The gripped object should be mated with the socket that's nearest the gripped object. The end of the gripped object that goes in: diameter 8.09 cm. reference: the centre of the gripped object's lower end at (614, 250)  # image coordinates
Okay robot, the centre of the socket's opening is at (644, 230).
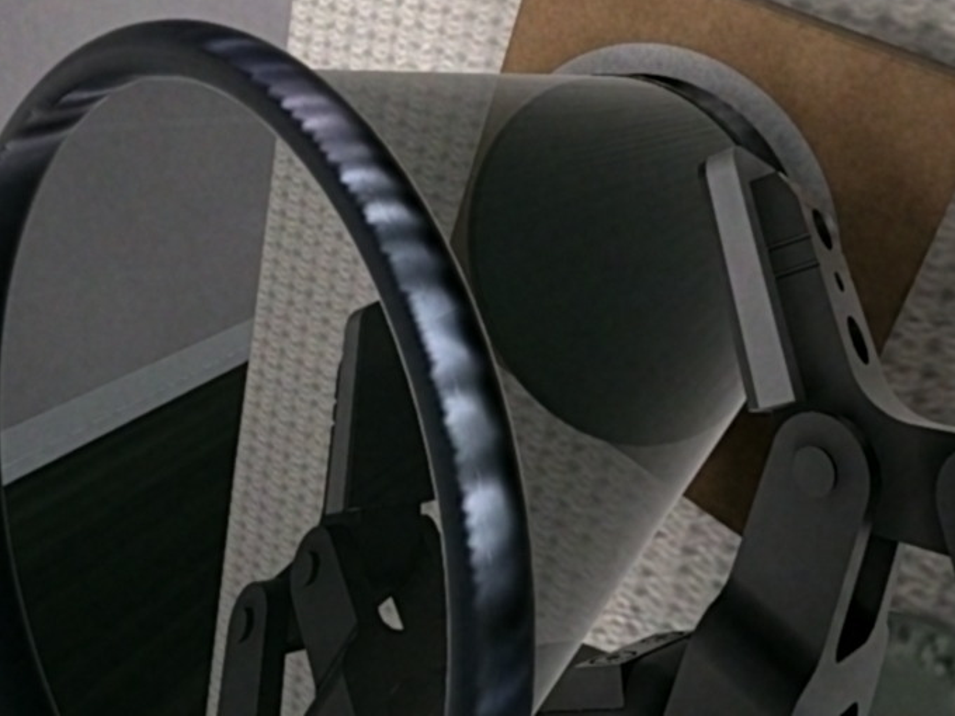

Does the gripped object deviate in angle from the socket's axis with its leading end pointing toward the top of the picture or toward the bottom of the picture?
down
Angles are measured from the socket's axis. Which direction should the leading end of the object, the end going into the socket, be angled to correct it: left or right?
left
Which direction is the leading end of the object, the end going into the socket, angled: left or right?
right
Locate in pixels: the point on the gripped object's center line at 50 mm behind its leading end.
(465, 323)
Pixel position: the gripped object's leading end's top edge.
(622, 74)
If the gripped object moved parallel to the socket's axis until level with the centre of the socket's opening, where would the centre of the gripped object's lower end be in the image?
(655, 220)
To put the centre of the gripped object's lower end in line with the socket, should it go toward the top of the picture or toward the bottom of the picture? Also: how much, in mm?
down, 3 mm
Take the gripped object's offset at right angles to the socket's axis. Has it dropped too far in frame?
No
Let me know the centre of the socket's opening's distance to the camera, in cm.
17.9 cm
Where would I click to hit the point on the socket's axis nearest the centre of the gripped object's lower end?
(603, 261)
